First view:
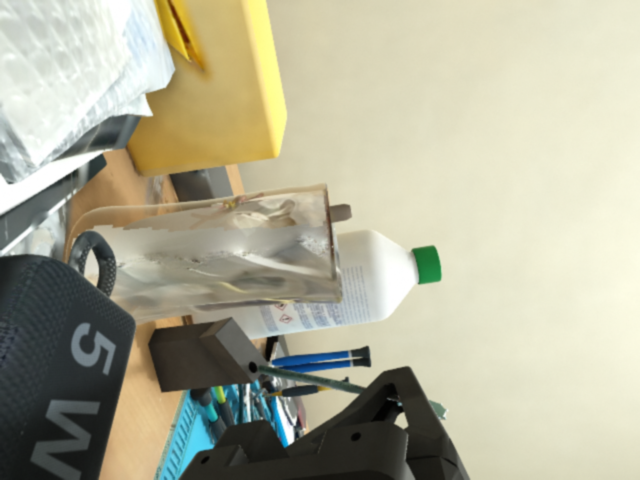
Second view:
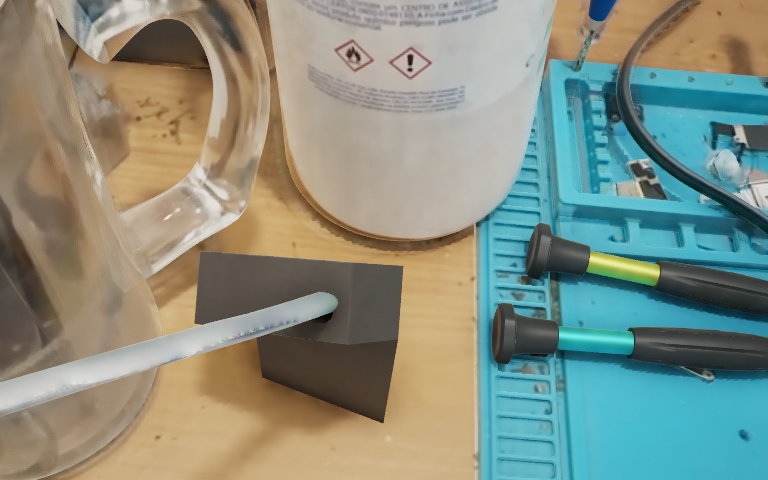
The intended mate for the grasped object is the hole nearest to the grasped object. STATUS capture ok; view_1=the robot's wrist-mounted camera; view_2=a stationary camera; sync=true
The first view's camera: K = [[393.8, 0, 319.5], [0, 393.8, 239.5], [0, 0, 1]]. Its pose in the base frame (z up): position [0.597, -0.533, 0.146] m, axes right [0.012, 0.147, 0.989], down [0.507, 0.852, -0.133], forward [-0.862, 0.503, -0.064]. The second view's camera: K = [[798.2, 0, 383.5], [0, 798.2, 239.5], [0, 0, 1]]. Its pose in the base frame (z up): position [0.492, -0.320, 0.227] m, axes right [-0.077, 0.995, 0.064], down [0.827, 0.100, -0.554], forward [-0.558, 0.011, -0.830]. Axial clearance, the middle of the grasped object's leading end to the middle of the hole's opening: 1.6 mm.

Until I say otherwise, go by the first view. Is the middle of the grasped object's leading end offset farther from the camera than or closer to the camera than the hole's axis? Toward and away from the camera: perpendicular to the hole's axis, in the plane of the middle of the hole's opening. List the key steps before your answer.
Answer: The first view: leading end at [259, 368], hole at [252, 367]
The second view: leading end at [329, 300], hole at [317, 309]
Let g be the gap along the axis, d the offset away from the first view's camera, and s the offset downward in the first view
s ≈ 1.4 mm
In the first view it looks 4.4 mm out along the axis: 0.52 g + 0.85 d = 4.4
In the second view it looks -2.5 mm out along the axis: 0.56 g - 0.61 d - 0.56 s = -2.5
Solving: g = 1.5 mm, d = 4.2 mm
So: farther
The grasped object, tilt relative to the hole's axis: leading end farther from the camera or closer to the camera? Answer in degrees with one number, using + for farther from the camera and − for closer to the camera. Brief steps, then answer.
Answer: Leading end at [259, 368]
50 mm back along its center line: [302, 379]
If it were straight, that would be at [305, 364]
The difference has a component of 3.4 px closer to the camera
At about 1.33 px/mm, that's 3.4 / 1.33 = 2.6 mm
Its tail end leans asin(2.6 / 50) = 3° that way, so its leading end points farther from the camera
So: 3
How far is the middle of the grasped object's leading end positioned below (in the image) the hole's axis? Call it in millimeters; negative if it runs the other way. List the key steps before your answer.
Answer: Leading end at [259, 368], hole at [252, 367]
Gap along the axis ≈ 1.6 mm
Pushed straight in, it lands at [258, 368]
Its miss has a component of 2.2 px down in the image
Scale that way ≈ 1.53 px/mm
Offset = 2.2 / 1.53 = 1.4 mm
So: 1.4
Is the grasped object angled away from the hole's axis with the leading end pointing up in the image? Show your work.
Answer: Leading end at [259, 368]
50 mm back along its center line: [302, 379]
If it were straight, that would be at [305, 364]
The difference has a component of 14.0 px down in the image
At about 1.79 px/mm, that's 14.0 / 1.79 = 7.8 mm
Its tail end leans asin(7.8 / 50) = 9° that way, so its leading end points up in the image
So: yes
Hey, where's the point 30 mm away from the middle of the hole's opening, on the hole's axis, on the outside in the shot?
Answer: [278, 364]
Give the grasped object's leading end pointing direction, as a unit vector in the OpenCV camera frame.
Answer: [-0.62, 0.13, 0.78]
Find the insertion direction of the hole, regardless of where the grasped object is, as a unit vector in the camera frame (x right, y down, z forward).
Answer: [-0.65, 0.28, 0.71]
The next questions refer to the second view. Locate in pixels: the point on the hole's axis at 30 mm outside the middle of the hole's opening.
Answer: [227, 312]
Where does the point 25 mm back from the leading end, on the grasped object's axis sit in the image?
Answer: [265, 321]
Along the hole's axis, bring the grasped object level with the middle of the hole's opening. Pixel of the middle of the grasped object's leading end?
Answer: [333, 300]
